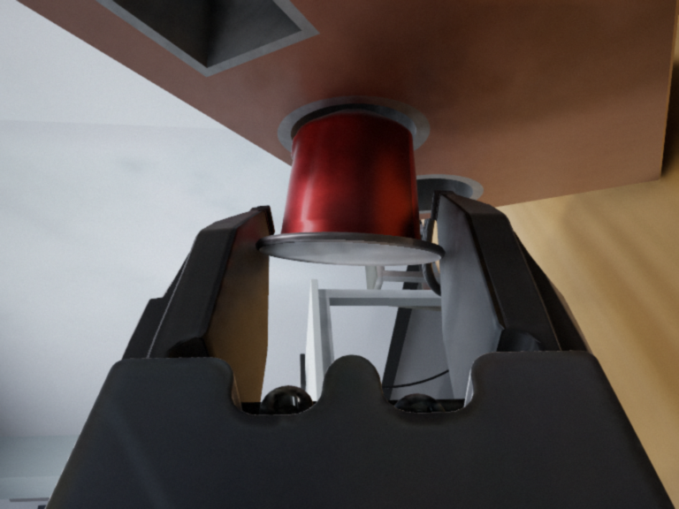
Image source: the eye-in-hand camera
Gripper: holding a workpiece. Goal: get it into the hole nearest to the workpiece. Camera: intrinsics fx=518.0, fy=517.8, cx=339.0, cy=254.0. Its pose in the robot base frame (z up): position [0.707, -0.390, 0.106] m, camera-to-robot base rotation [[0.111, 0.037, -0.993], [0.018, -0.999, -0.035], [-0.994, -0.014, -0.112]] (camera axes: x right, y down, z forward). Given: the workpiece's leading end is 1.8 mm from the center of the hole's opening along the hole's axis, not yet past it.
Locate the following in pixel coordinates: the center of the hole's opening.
(353,135)

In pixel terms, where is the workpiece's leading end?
(355,119)

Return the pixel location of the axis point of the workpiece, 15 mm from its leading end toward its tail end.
(352,191)

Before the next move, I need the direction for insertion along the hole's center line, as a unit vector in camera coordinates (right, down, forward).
[-0.01, -0.97, 0.24]

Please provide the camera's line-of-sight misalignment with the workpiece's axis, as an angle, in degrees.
68

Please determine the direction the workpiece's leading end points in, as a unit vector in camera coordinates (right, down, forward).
[0.05, -0.99, 0.13]

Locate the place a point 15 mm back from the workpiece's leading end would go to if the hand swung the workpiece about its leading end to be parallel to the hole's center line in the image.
(357,188)

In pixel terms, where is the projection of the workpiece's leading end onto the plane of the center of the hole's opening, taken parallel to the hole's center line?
(355,111)

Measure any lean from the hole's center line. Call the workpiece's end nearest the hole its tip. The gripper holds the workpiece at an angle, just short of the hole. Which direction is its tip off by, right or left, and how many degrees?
Right, 4 degrees

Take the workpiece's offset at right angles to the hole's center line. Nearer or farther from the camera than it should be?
nearer

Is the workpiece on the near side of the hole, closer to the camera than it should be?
Yes

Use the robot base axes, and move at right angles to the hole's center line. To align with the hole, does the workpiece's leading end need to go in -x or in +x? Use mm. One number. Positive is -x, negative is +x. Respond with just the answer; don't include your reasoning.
10

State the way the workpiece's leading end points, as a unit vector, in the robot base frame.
[-0.16, 0.99, -0.05]

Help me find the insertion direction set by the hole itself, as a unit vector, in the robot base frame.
[-0.27, 0.96, 0.00]

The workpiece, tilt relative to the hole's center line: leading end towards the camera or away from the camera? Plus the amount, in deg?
6° towards

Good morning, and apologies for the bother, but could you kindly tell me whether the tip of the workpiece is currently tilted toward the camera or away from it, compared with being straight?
Toward

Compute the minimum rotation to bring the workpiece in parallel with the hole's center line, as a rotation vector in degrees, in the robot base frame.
[3, 1, 7]
